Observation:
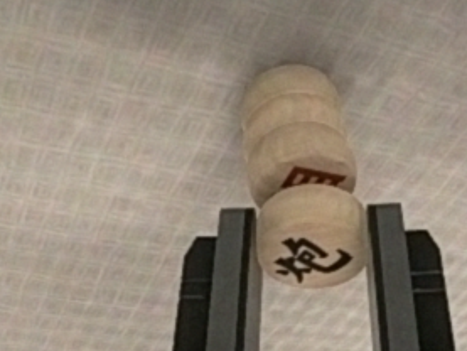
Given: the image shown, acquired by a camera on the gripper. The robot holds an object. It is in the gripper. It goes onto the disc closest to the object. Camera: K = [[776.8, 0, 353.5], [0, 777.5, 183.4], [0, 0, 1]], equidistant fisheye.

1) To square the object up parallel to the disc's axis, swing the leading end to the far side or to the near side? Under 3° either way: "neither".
near side

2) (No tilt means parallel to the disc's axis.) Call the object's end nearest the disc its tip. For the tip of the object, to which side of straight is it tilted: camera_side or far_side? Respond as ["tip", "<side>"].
["tip", "far_side"]

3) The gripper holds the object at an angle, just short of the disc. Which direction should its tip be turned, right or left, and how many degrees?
Left, 9 degrees

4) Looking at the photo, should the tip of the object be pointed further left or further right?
It should be pointed further left.

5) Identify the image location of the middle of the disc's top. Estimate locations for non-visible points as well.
(305, 191)

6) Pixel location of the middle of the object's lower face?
(312, 218)

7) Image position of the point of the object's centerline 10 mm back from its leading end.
(313, 255)

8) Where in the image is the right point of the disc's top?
(357, 179)

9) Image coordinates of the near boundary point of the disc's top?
(297, 157)

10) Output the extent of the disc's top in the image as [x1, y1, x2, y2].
[253, 155, 357, 224]

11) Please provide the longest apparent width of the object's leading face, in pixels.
110

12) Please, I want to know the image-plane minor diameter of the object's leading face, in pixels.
72

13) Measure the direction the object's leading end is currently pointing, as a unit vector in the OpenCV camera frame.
[-0.05, -0.73, 0.69]

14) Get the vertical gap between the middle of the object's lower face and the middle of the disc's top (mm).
7

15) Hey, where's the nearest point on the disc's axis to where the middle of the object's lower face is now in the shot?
(311, 217)

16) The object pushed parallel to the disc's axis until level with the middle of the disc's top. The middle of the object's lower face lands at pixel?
(306, 192)
